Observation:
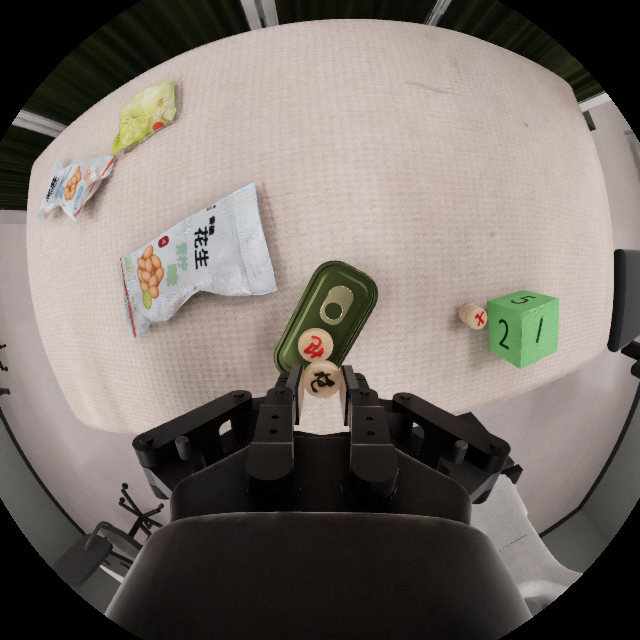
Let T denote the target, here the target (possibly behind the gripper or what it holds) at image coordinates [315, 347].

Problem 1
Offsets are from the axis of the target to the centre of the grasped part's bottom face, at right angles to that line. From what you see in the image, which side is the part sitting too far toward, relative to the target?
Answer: The right
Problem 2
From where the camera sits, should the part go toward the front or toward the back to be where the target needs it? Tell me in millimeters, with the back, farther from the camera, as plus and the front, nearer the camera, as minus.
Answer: -14 mm
